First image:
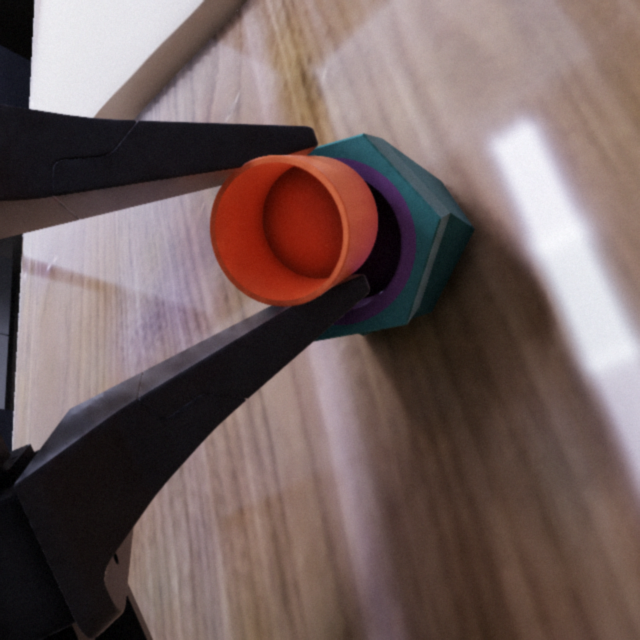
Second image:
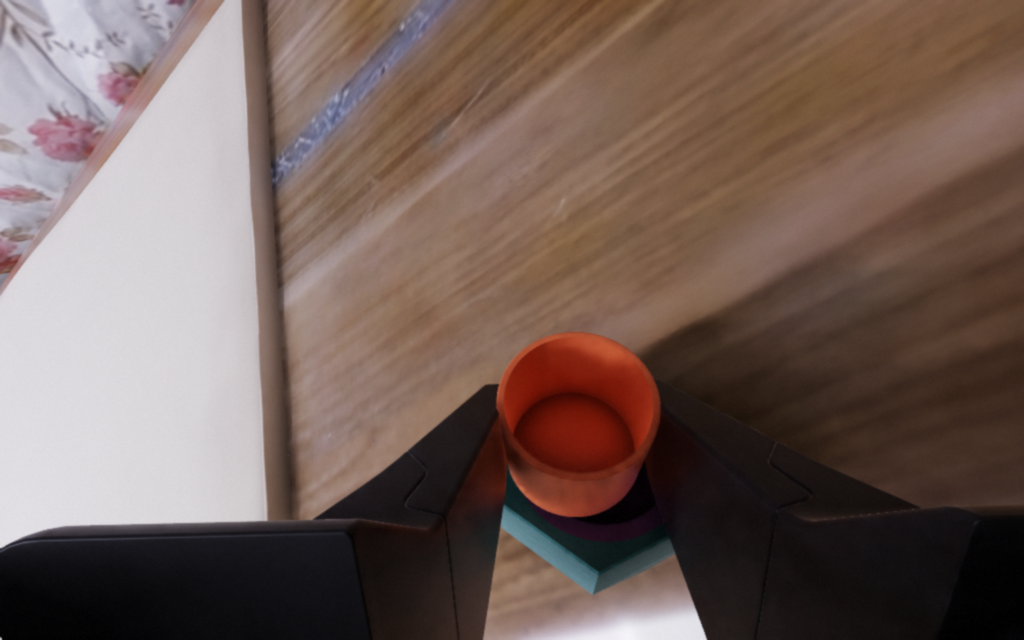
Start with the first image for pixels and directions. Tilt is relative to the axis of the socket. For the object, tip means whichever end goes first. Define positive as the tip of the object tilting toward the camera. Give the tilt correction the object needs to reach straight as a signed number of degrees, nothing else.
-2
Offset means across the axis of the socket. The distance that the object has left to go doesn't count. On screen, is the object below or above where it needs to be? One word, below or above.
above
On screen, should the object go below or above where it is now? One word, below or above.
below
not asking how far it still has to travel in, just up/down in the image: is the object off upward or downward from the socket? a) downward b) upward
b
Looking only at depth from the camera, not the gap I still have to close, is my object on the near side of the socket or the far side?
It's on the far side.
